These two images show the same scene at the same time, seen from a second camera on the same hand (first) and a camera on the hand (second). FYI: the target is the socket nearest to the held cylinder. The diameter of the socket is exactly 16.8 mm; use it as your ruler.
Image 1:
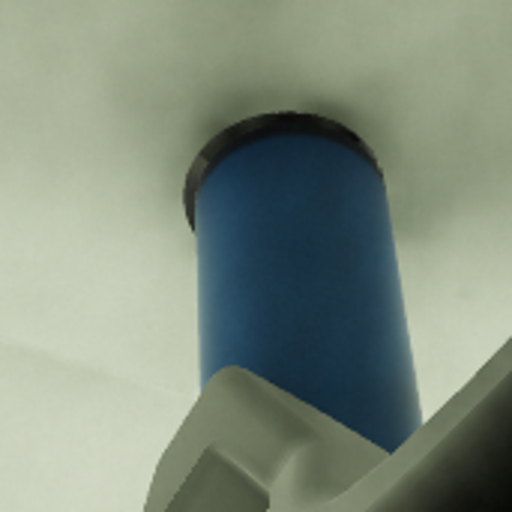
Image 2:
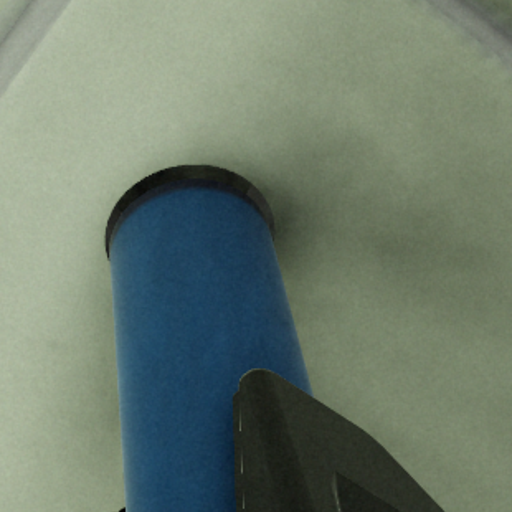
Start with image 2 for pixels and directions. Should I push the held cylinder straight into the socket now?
Yes. It's lined up and straight, so slide it straight in.
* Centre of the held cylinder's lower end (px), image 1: (290, 199)
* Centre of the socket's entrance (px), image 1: (284, 197)
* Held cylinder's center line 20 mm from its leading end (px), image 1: (303, 352)
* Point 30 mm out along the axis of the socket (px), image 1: (306, 440)
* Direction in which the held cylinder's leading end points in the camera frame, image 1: [-0.01, -0.58, 0.81]
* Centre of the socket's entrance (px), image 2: (190, 238)
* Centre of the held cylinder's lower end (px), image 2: (189, 245)
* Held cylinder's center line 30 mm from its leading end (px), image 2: (226, 460)
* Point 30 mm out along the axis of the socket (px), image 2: (225, 453)
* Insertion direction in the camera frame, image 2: [-0.09, -0.59, 0.81]
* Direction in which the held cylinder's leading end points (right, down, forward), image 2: [-0.10, -0.58, 0.81]
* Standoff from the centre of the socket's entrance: 0 mm
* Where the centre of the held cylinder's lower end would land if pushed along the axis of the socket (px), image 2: (189, 242)
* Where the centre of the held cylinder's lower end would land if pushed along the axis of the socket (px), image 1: (290, 196)
